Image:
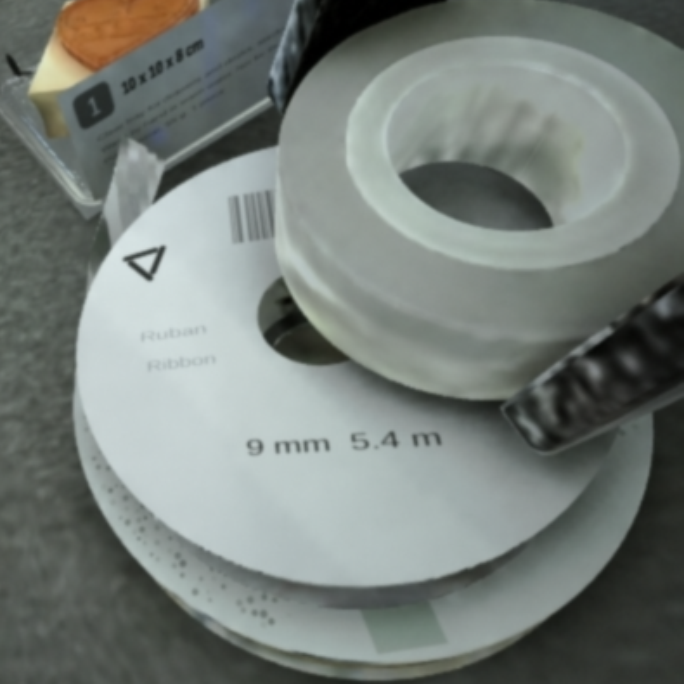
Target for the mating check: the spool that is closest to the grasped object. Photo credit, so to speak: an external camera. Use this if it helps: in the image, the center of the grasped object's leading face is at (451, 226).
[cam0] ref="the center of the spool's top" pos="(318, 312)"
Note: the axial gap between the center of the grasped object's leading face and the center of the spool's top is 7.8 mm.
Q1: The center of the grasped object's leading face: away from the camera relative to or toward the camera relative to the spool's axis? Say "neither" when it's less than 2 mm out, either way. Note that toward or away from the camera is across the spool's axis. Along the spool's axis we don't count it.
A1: Away

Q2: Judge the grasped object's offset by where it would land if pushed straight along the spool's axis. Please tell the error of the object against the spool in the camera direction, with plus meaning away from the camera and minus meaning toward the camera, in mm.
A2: +12.7 mm

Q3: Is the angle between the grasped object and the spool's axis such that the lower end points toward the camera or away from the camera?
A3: Away

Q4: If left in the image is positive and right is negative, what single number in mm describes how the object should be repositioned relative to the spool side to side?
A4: +17.8 mm

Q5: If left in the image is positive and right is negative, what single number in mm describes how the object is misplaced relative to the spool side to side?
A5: -17.8 mm

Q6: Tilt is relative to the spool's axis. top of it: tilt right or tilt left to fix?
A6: left
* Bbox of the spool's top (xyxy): [76, 138, 631, 586]
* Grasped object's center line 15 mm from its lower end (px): (483, 160)
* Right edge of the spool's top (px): (632, 343)
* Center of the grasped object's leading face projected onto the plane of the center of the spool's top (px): (443, 259)
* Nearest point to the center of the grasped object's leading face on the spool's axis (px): (317, 283)
